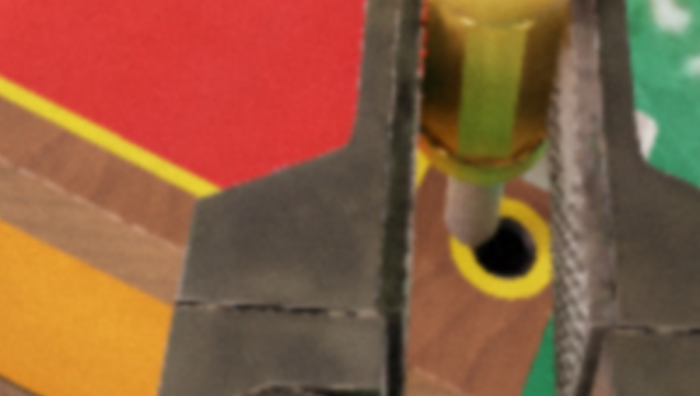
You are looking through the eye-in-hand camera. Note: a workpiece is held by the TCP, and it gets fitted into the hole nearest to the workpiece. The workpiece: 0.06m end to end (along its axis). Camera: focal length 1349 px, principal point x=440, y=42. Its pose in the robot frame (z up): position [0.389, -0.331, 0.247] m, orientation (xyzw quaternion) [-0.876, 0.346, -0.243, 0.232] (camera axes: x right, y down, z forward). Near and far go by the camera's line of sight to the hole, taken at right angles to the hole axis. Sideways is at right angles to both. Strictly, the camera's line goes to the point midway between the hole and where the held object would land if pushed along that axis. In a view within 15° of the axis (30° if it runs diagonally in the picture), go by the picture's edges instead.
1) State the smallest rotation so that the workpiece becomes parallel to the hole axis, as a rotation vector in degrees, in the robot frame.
[9, 11, 0]
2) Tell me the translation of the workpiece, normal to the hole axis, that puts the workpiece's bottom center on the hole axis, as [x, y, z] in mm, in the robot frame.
[2.3, -3.8, 0.0]
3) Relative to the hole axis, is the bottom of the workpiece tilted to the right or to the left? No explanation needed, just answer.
Right
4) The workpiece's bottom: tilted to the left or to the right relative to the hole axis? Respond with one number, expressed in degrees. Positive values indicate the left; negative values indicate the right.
-11
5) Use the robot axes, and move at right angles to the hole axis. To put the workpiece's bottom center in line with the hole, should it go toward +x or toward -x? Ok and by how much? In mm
2.3 mm +x
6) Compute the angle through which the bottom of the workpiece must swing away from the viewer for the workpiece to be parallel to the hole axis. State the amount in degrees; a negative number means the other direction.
-9
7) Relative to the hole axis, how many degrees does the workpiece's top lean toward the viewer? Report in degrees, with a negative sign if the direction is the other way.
9
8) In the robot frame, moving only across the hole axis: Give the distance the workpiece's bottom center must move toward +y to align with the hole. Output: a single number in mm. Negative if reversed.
-3.8
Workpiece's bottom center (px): x=470, y=231
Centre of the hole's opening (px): x=504, y=246
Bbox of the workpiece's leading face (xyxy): [449, 212, 492, 251]
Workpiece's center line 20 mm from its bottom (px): x=479, y=144
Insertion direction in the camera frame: [-0.27, 0.57, 0.77]
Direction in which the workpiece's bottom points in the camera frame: [-0.03, 0.56, 0.83]
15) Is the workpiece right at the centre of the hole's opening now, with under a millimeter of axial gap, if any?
Yes
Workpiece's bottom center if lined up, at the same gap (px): x=506, y=242
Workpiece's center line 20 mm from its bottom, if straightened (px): x=525, y=141
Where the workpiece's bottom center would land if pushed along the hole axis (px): x=468, y=235
